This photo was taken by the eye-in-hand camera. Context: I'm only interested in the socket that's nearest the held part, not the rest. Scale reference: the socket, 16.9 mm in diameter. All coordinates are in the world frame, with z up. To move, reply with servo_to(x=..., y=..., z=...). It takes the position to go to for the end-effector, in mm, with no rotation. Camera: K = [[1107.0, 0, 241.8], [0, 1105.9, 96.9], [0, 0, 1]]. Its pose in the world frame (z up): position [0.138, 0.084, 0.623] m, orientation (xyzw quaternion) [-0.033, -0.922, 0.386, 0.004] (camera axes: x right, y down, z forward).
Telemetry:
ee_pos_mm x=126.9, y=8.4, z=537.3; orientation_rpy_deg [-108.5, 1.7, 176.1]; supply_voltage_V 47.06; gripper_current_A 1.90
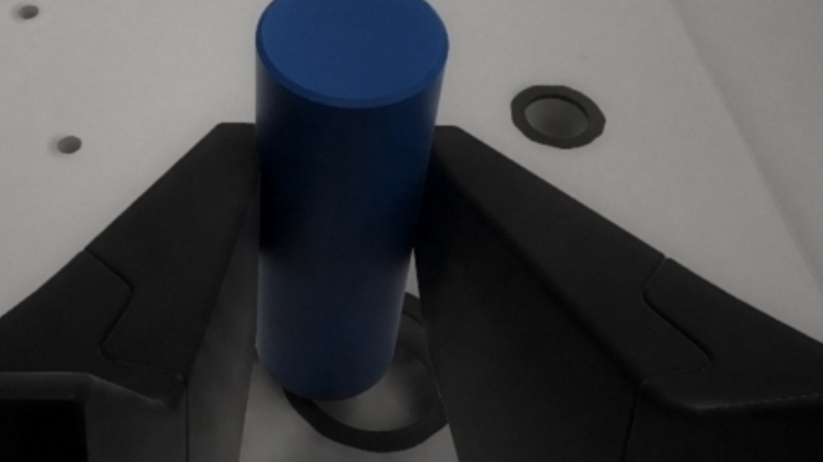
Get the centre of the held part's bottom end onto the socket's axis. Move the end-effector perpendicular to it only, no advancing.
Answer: servo_to(x=121.6, y=11.1, z=537.3)
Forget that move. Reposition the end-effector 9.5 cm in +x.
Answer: servo_to(x=221.9, y=8.4, z=537.3)
